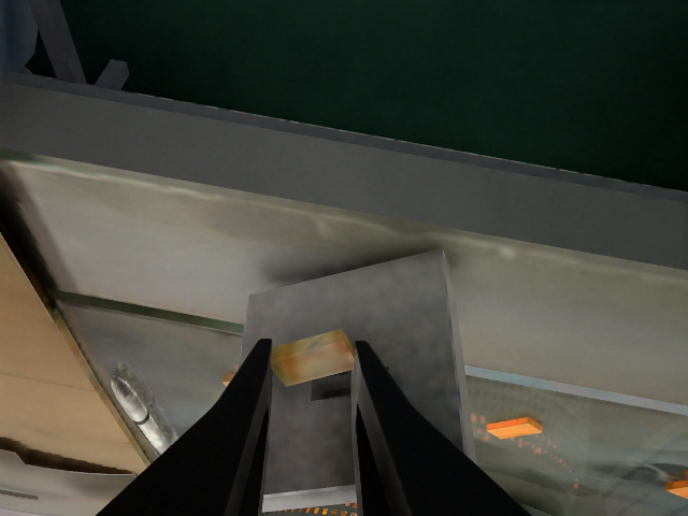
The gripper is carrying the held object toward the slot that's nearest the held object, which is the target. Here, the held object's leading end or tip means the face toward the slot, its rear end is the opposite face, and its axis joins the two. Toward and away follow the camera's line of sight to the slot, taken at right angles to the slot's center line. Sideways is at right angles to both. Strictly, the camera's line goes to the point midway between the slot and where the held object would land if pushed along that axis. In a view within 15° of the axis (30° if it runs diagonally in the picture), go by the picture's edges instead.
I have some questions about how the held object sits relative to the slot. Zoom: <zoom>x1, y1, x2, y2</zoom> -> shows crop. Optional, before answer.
<zoom>240, 320, 420, 500</zoom>
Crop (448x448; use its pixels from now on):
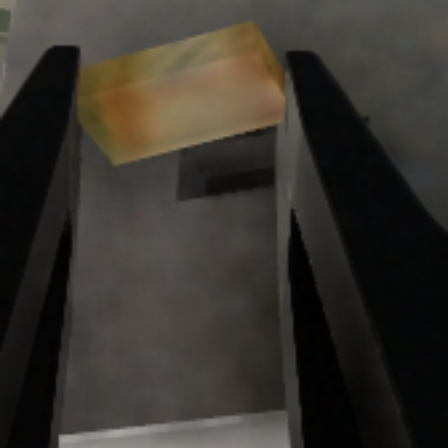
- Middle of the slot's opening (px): (271, 159)
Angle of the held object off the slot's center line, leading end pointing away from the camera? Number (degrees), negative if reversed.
0
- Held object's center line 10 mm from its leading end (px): (166, 73)
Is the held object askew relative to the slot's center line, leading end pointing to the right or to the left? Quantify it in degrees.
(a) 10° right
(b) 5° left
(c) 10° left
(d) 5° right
b
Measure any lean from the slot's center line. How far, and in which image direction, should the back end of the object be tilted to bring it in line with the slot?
5° to the left
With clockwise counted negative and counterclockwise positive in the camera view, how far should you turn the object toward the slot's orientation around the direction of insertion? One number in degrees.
-7°
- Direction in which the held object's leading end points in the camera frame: [0.33, 0.64, 0.69]
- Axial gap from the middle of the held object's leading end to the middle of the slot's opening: 0.0120 m
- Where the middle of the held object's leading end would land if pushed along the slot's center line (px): (251, 179)
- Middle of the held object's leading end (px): (204, 127)
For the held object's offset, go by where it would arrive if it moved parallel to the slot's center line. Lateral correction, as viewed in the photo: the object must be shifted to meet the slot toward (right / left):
Right
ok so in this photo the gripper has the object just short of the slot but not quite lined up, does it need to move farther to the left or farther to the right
farther to the right
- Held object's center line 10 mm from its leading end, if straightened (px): (160, 79)
